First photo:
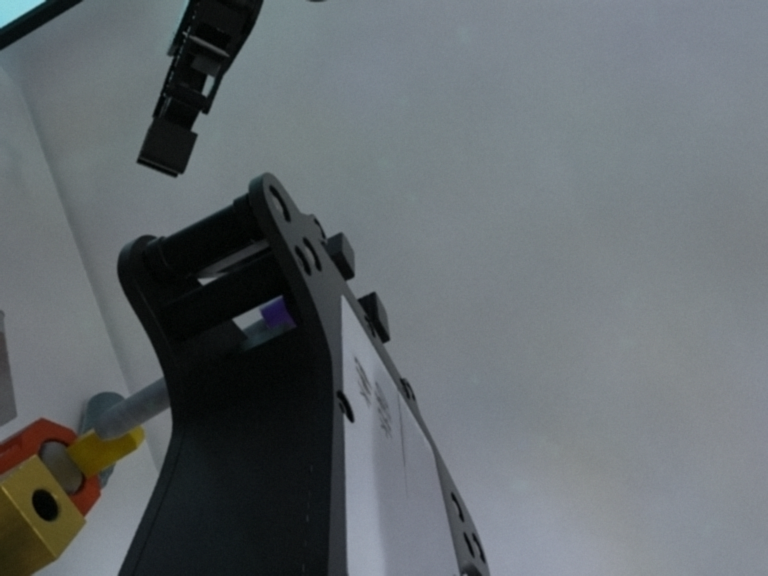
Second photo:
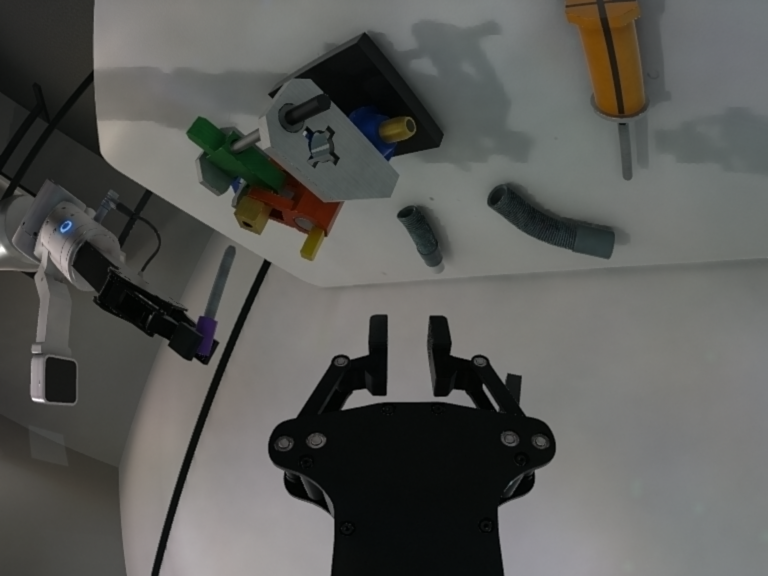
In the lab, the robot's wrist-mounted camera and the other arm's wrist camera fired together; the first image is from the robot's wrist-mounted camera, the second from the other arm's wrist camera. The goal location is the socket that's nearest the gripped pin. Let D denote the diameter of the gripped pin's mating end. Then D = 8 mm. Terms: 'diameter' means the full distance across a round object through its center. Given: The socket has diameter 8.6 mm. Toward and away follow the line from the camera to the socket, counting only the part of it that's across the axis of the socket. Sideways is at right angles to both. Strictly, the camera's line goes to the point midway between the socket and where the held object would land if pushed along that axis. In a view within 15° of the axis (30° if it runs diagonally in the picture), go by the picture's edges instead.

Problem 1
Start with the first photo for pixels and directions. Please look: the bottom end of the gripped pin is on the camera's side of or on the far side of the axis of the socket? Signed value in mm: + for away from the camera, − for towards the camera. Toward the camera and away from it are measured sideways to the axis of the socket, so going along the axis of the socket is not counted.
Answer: 0

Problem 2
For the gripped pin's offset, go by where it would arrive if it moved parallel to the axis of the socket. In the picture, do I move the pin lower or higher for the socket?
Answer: Move it lower in the picture.

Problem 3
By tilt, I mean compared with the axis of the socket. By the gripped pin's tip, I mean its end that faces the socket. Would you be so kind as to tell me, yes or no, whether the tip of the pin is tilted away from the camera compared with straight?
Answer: No

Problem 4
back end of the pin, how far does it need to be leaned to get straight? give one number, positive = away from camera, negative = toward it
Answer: -7°
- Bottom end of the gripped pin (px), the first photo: [98, 432]
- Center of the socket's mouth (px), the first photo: [46, 504]
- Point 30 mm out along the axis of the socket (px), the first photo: [143, 445]
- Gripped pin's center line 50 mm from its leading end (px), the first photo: [264, 333]
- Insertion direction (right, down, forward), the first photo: [-0.85, 0.52, 0.00]
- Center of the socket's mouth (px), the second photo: [247, 224]
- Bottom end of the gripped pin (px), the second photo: [232, 246]
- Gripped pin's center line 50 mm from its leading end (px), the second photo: [209, 315]
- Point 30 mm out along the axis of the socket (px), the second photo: [228, 260]
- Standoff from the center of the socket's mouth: 22 mm
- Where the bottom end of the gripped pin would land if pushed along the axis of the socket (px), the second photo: [246, 220]
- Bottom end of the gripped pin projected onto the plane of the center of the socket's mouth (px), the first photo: [28, 475]
